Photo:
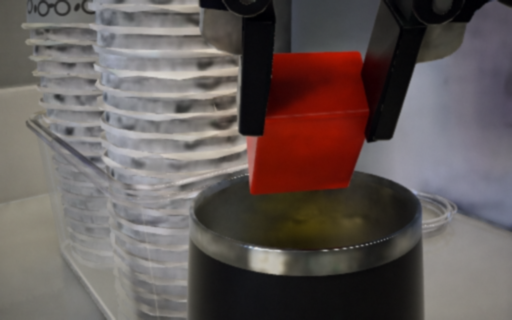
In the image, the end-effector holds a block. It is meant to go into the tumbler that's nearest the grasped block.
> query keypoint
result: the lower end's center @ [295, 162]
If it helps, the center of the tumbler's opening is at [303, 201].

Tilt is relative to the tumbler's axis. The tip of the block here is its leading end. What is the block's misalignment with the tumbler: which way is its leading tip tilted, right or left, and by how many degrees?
Left, 8 degrees
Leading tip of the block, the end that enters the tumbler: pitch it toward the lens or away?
Toward the lens
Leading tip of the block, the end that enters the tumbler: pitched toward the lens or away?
Away
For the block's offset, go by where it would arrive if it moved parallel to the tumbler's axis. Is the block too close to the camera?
No.
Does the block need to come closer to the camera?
Yes.
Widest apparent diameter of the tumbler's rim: 222 px
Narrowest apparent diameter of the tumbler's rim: 83 px
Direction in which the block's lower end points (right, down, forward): [-0.09, 0.71, 0.70]
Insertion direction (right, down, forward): [0.03, 0.96, 0.29]
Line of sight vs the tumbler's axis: 68°
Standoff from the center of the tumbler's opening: 11.6 mm
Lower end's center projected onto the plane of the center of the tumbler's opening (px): [295, 193]
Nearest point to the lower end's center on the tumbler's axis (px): [303, 170]
